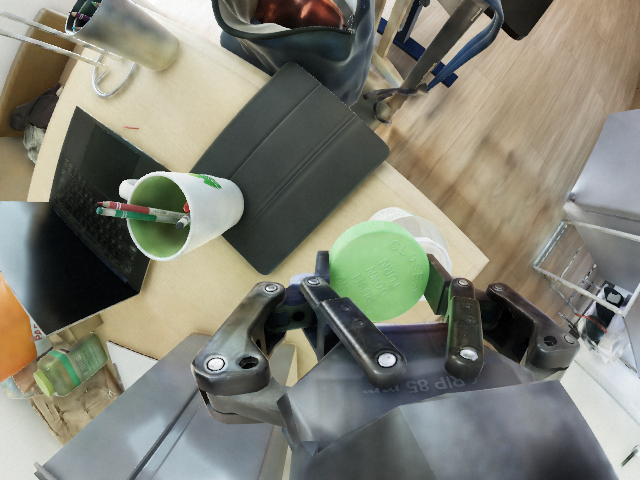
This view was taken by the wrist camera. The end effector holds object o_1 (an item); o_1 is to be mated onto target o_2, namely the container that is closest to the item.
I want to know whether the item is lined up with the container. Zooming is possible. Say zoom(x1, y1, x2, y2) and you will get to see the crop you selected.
zoom(200, 100, 510, 410)
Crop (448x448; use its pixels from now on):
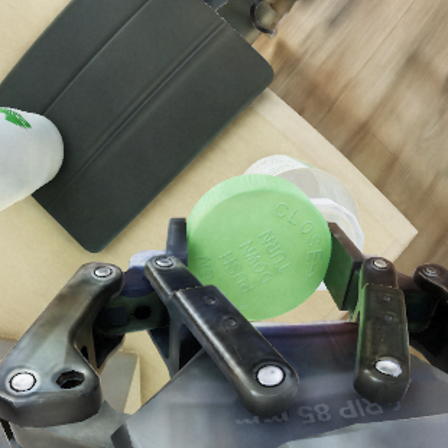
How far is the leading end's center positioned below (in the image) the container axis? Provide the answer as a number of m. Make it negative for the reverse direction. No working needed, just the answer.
-0.0194
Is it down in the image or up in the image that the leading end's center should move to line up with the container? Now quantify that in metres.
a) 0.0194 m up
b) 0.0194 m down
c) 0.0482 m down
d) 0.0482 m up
b
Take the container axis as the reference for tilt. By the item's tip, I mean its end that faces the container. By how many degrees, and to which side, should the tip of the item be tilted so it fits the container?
3° to the right
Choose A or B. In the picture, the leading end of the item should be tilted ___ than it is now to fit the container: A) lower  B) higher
A
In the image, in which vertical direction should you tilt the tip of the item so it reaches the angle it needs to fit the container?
Down
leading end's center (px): (252, 239)
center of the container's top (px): (321, 248)
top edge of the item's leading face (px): (257, 173)
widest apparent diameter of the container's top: 93 px
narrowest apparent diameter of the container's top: 82 px
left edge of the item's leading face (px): (183, 240)
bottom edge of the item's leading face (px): (247, 297)
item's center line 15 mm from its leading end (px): (258, 256)
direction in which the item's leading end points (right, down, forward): [0.03, -0.35, 0.93]
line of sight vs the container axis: 24°
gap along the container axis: 0.0477 m
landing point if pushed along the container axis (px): (243, 213)
